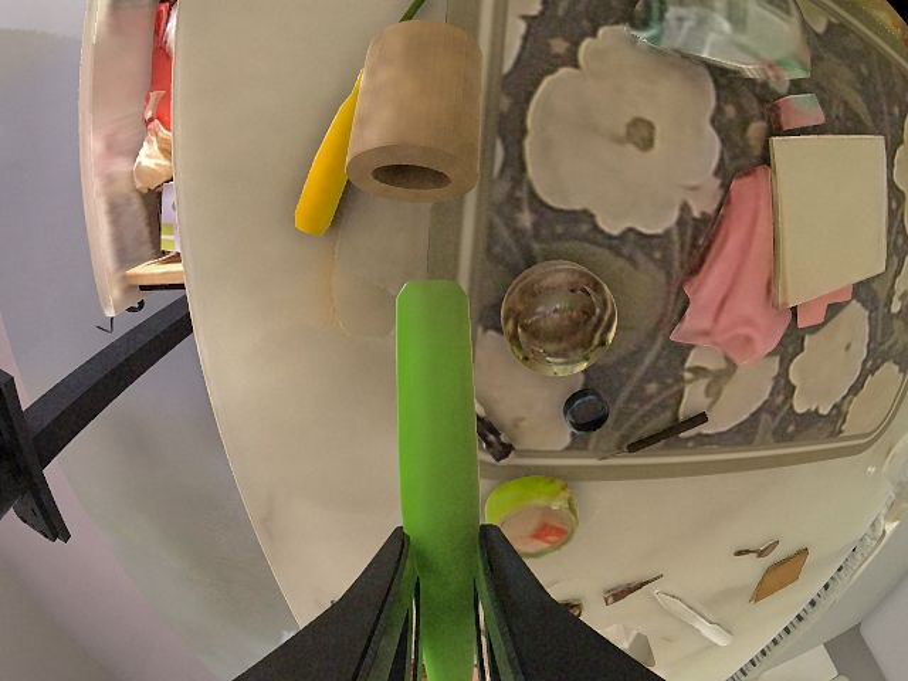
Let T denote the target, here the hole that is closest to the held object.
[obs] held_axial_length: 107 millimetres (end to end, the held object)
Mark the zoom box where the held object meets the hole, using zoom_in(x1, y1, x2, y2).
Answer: zoom_in(200, 120, 670, 590)
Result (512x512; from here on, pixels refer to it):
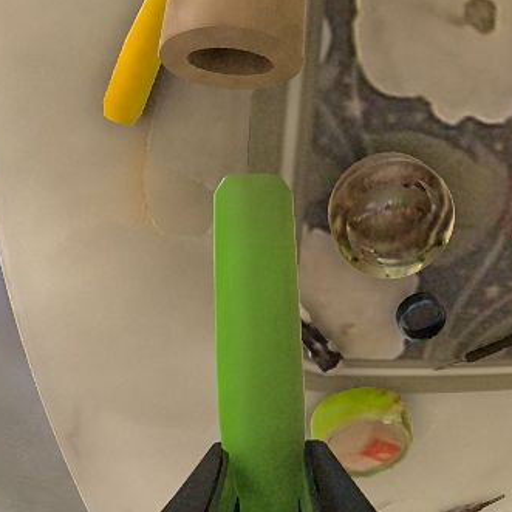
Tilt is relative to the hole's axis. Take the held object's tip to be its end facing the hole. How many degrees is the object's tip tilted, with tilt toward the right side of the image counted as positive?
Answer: -6°
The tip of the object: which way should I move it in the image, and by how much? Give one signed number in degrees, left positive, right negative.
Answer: -6°
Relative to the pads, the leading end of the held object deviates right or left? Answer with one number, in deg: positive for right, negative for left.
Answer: 0
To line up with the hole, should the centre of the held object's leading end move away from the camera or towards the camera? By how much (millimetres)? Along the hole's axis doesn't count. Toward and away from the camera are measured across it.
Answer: towards, 2.5 mm
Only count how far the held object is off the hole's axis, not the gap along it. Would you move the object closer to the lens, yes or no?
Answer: Yes
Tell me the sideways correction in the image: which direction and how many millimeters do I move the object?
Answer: Left, 6.6 mm
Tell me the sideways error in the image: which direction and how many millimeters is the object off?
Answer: Right, 6.6 mm
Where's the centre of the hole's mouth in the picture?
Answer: (230, 62)
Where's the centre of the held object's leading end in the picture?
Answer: (253, 178)
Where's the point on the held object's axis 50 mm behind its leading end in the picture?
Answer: (263, 423)
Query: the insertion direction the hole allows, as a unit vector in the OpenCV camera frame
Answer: [0.06, -1.00, 0.08]
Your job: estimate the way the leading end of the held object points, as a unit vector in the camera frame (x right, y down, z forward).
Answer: [-0.04, -1.00, 0.07]
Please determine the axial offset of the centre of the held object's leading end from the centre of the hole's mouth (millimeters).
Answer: 24.1 mm
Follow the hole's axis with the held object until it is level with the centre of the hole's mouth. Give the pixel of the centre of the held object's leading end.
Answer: (260, 69)
